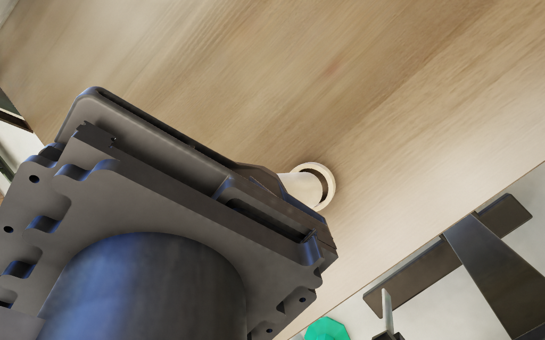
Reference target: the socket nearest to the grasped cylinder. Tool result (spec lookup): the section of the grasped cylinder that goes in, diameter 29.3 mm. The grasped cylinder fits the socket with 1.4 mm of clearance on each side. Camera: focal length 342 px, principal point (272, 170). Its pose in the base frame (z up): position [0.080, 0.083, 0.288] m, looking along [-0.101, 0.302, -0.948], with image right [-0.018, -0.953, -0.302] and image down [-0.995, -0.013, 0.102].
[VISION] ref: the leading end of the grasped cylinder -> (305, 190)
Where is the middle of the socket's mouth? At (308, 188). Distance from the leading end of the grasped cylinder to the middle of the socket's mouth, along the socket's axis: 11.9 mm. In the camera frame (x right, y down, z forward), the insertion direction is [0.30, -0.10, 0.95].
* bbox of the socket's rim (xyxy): [289, 168, 328, 207]
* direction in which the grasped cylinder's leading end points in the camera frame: [0.48, -0.02, 0.88]
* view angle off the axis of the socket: 15°
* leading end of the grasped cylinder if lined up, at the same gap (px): (305, 190)
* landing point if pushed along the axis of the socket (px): (308, 188)

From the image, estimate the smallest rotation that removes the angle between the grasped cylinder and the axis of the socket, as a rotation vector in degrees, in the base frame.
[11, -4, 0]

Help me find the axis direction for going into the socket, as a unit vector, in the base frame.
[0.00, 0.00, -1.00]

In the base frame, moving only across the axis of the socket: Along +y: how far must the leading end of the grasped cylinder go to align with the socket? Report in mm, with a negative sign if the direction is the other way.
-0.2

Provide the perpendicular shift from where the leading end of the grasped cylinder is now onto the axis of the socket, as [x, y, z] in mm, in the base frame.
[0.0, -0.2, 0.0]
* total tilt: 12°
